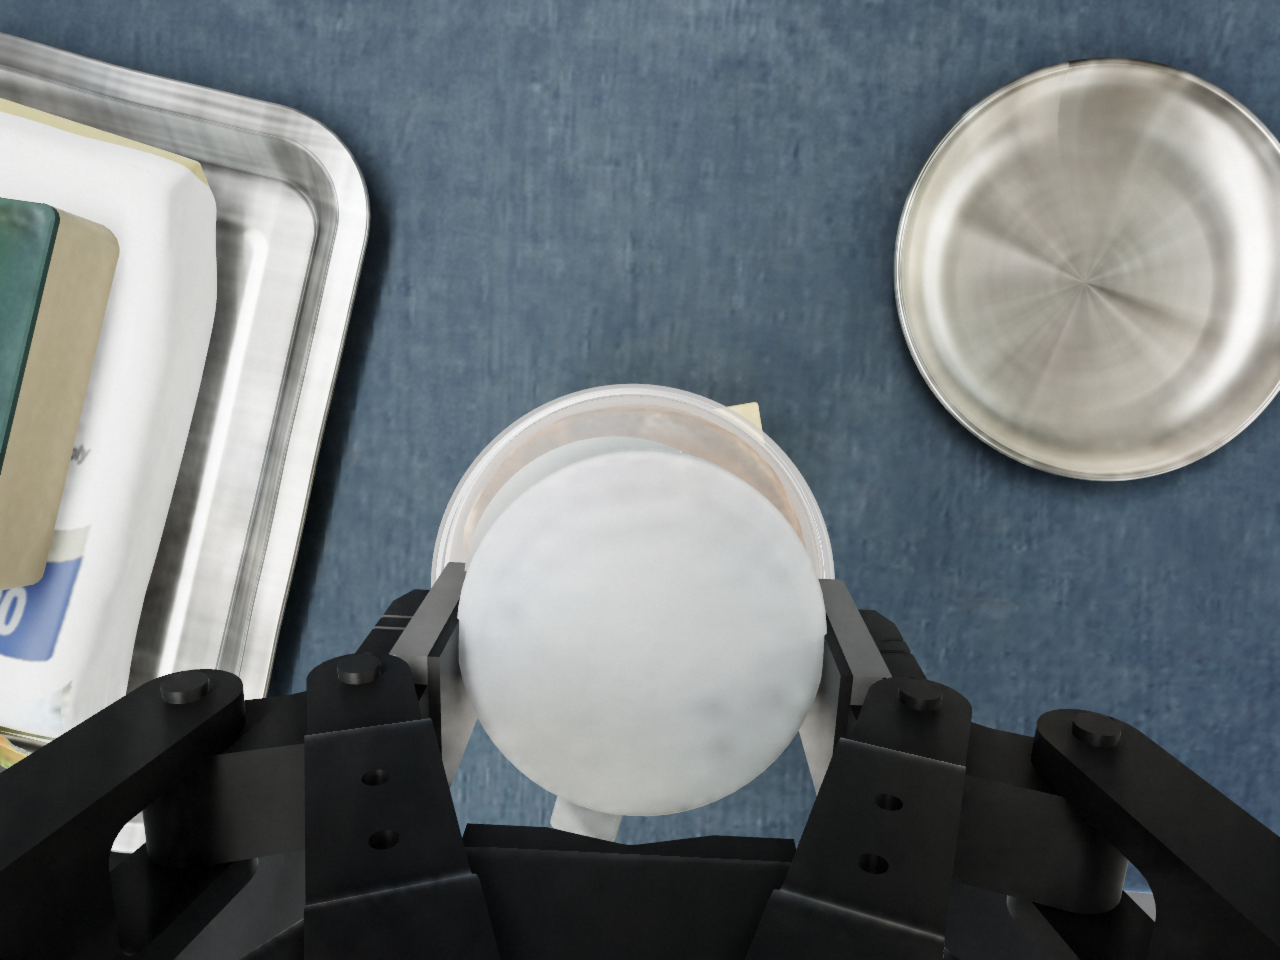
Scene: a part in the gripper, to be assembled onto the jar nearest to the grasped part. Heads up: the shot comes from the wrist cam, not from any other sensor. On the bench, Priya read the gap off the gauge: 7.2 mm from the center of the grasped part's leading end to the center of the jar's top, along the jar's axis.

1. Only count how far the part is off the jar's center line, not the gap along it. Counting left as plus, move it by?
4.2 mm
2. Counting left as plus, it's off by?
-4.2 mm
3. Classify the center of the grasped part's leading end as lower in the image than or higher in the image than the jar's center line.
lower
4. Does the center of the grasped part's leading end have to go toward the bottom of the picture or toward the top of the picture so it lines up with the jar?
up
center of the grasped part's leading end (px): (641, 621)
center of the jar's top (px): (615, 588)
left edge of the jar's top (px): (461, 588)
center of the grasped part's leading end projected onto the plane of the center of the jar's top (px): (642, 613)
